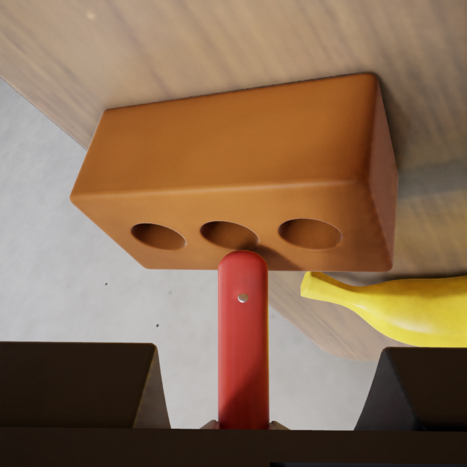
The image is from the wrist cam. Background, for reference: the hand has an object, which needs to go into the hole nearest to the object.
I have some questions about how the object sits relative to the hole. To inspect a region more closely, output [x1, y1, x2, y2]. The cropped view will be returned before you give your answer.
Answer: [130, 190, 380, 440]
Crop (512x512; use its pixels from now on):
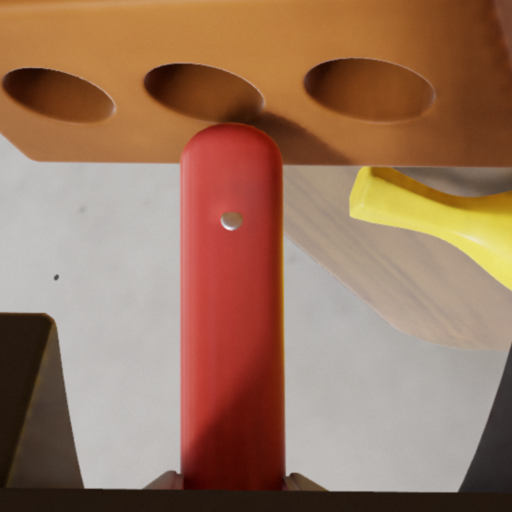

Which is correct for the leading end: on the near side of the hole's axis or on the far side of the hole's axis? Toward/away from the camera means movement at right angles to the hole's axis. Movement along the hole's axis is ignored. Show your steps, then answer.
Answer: Leading end at (231, 131), hole at (203, 95)
Gap along the axis ≈ 3.4 mm
Pushed straight in, it lands at (234, 113)
Its miss has a component of 12.0 px to the far side
Scale that way ≈ 2.71 px/mm
Offset = 12.0 / 2.71 = 4.4 mm
Answer: far side

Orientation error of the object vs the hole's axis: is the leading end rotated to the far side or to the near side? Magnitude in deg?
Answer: far side, 1 degree

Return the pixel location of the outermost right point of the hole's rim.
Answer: (263, 107)

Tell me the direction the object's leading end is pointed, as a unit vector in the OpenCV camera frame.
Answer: [0.00, -0.88, 0.48]

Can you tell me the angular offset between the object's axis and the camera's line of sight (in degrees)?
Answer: 64 degrees

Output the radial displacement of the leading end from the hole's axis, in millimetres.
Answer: 7.1 mm
